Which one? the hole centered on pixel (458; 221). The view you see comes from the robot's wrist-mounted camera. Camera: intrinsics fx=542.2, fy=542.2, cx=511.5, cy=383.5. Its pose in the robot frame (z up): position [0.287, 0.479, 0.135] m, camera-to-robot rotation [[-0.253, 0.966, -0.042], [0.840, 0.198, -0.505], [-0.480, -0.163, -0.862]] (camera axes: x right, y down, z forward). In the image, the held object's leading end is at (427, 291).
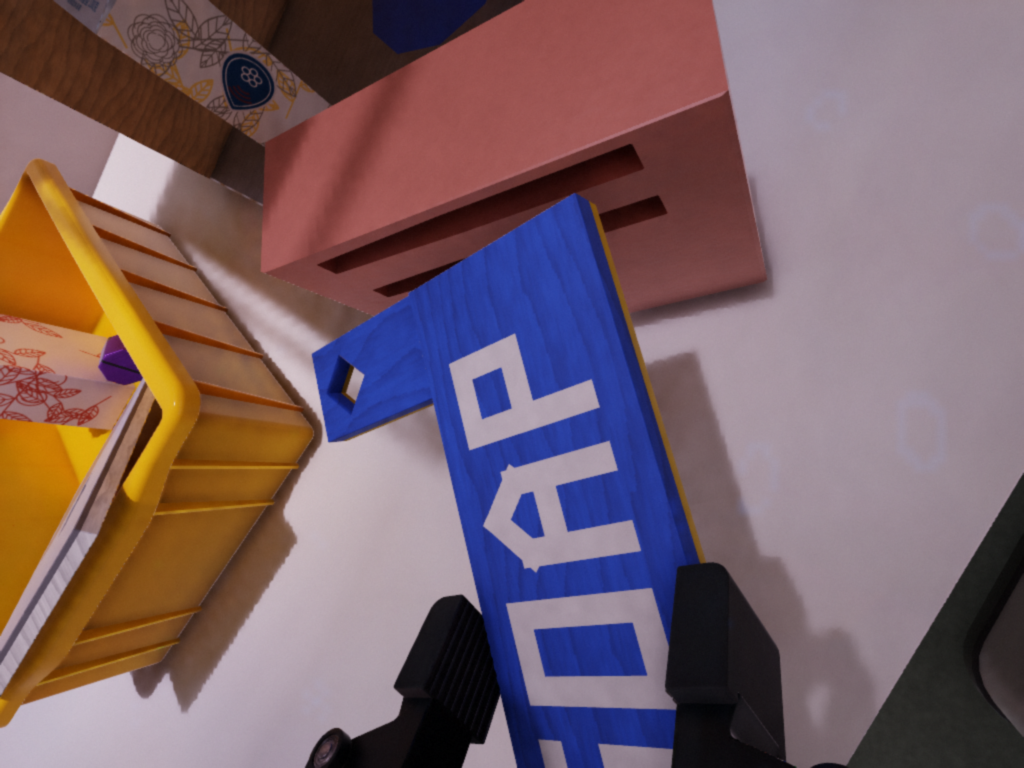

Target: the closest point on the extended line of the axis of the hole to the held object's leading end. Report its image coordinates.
(462, 289)
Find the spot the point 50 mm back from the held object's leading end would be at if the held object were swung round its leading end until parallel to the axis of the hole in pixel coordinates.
(436, 522)
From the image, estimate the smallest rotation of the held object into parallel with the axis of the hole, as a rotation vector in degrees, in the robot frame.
[2, -6, -8]
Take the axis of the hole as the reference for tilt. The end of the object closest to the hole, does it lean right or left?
It leans left.
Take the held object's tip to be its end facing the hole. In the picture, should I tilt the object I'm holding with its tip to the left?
No
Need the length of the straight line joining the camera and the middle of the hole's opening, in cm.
13.1 cm
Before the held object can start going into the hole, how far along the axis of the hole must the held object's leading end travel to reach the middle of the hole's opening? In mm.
16.9 mm
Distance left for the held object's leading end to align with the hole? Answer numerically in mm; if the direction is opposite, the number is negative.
-7.7
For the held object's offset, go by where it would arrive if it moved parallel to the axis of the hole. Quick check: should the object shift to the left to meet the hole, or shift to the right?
It should shift to the right.
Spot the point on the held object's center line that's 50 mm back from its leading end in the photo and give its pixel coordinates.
(481, 514)
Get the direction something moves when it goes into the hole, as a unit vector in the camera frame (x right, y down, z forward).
[-0.07, -0.97, 0.22]
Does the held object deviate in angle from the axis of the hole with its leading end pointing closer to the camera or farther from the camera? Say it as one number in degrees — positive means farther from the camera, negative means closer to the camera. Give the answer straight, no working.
-1
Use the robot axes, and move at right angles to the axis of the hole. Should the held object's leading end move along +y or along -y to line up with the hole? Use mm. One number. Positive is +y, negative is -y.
+6.0
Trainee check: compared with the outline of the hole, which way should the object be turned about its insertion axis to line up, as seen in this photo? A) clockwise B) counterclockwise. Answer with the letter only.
A
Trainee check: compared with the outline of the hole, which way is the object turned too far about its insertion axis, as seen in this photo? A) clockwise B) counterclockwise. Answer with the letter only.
B
